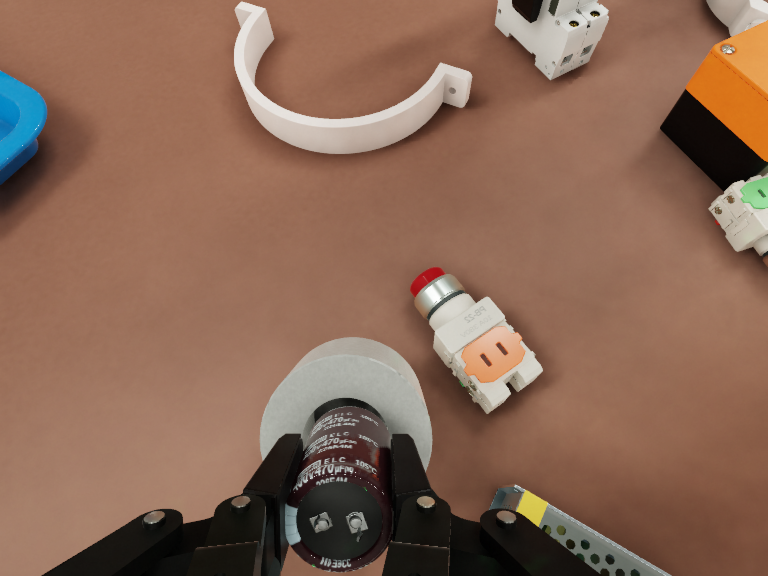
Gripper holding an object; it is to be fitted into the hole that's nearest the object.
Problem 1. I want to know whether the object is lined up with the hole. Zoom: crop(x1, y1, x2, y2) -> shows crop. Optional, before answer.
crop(190, 326, 440, 576)
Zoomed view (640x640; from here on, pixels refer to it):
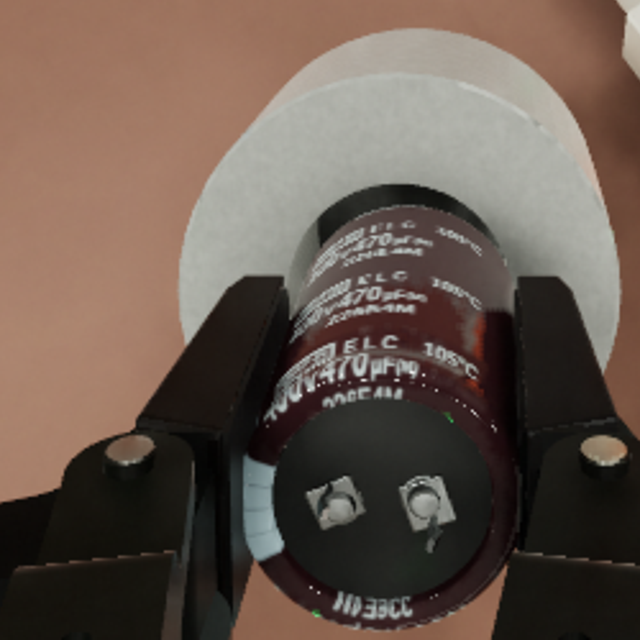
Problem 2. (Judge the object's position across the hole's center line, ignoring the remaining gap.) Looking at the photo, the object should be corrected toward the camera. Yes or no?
No
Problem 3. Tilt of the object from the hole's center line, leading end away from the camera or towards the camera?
Towards
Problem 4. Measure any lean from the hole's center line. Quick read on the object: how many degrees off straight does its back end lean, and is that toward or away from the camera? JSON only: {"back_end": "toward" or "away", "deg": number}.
{"back_end": "away", "deg": 4}
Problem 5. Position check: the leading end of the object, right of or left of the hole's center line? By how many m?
Right, 0.0019 m
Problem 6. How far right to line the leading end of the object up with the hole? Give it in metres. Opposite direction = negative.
-0.0019
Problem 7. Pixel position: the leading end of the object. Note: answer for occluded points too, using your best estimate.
(409, 305)
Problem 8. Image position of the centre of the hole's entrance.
(399, 293)
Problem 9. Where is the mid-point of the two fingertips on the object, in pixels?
(401, 353)
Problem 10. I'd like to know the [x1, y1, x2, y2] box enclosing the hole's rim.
[287, 183, 510, 401]
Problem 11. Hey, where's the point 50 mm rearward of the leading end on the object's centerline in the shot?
(378, 525)
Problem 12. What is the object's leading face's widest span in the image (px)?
215 px
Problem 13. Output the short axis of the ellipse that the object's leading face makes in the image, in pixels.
202 px
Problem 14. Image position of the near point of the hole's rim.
(420, 185)
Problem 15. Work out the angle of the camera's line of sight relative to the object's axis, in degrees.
26°
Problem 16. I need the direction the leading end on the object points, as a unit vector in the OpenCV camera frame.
[-0.01, -0.13, 0.99]
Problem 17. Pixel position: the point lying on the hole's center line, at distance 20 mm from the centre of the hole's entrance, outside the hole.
(386, 350)
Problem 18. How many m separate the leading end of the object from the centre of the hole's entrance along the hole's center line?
0.0056 m
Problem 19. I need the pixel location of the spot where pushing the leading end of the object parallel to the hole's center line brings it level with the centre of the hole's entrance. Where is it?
(411, 291)
